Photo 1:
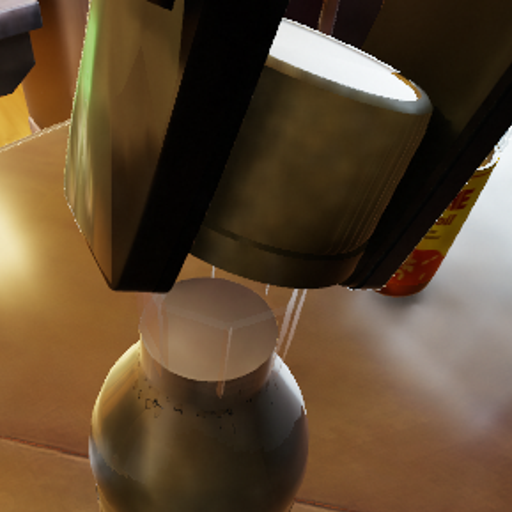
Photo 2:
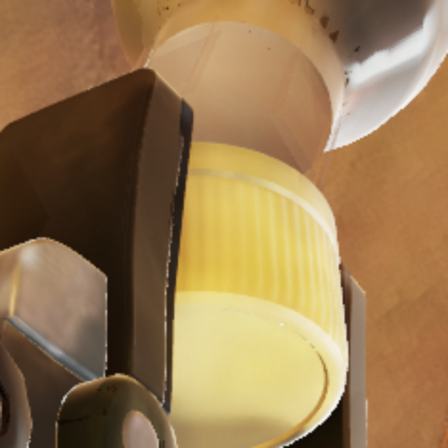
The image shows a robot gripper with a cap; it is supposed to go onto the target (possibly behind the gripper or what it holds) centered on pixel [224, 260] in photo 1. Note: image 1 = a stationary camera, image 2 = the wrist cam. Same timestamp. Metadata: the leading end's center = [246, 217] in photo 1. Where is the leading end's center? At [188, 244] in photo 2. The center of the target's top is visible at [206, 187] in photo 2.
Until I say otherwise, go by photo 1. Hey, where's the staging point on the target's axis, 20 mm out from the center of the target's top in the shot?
[238, 127]
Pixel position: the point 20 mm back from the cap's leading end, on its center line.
[308, 48]
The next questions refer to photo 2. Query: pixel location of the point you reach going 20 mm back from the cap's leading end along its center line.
[190, 390]
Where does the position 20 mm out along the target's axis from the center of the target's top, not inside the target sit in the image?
[168, 291]
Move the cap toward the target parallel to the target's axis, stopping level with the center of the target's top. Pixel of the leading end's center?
[202, 203]
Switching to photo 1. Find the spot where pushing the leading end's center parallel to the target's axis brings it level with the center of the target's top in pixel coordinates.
[239, 263]
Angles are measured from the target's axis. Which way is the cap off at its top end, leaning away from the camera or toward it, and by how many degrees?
Away from the camera, 13°
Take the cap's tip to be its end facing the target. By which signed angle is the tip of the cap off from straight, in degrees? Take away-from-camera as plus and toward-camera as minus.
-13°
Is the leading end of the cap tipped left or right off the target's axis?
left
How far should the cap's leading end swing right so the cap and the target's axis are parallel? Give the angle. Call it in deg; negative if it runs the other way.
13
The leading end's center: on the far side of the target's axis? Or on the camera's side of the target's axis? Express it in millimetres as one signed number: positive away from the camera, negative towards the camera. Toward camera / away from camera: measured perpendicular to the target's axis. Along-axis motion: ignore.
-0.4
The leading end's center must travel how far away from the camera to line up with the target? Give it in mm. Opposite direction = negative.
0.4
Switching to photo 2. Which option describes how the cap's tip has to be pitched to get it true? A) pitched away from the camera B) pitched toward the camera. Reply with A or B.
A
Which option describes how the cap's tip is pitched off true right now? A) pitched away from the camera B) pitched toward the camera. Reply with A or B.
B
